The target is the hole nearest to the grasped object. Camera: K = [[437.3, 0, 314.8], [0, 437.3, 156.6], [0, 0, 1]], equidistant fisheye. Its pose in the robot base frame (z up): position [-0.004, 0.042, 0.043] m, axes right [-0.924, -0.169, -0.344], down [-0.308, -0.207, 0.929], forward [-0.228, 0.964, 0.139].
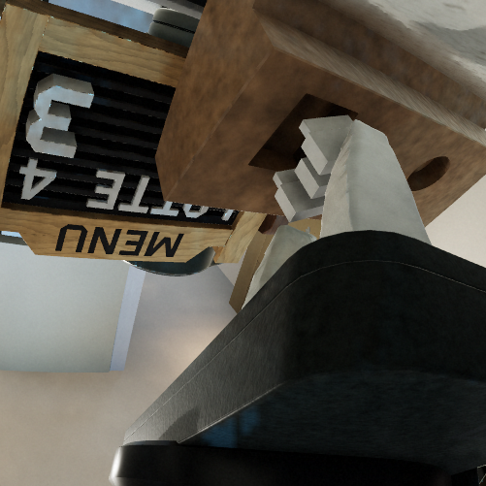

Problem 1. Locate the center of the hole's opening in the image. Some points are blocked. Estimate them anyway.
[303, 138]
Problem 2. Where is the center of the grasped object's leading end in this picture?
[309, 147]
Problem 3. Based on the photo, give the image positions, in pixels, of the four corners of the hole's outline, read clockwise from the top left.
[306, 92], [359, 113], [301, 176], [247, 165]
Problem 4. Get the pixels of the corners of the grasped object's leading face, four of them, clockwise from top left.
[302, 119], [348, 114], [314, 170], [271, 178]
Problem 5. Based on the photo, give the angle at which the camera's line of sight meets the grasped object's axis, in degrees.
61°
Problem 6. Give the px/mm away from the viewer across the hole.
1.9
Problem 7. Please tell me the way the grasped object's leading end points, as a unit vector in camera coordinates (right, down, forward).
[-0.48, -0.74, 0.46]
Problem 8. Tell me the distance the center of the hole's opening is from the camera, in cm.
14.2 cm
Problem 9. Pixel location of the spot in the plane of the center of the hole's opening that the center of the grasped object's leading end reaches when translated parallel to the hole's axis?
[305, 139]
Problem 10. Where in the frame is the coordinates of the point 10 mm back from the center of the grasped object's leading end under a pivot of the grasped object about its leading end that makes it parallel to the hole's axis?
[321, 170]
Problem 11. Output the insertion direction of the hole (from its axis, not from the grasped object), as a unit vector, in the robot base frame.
[0.44, 0.76, -0.47]
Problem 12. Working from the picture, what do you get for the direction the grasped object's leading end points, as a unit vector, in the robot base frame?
[0.57, 0.68, -0.46]
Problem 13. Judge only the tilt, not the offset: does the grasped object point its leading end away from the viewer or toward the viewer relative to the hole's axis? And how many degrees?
toward, 7°
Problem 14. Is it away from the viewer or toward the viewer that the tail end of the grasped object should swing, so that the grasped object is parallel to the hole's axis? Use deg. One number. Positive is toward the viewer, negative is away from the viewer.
7
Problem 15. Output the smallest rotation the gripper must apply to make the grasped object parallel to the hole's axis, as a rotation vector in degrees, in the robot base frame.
[2, 4, 8]
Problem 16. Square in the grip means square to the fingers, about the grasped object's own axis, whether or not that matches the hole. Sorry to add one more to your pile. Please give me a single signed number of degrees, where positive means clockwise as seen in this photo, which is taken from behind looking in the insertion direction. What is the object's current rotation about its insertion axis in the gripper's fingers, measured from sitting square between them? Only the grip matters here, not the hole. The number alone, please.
-9
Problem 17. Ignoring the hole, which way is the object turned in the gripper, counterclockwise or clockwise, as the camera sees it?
It's turned counterclockwise in the gripper.
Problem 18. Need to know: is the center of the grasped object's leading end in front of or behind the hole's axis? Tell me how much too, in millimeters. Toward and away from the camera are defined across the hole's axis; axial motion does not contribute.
behind, 0.5 mm
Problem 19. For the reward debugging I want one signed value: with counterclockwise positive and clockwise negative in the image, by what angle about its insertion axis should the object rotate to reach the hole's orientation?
-17°
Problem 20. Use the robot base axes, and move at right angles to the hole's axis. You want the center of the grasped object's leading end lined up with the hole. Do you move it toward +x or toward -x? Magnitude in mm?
+x, 0.6 mm
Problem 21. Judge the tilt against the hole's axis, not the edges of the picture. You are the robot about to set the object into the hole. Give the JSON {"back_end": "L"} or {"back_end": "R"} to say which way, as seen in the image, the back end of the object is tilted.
{"back_end": "R"}
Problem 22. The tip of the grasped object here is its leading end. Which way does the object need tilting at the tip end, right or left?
Right
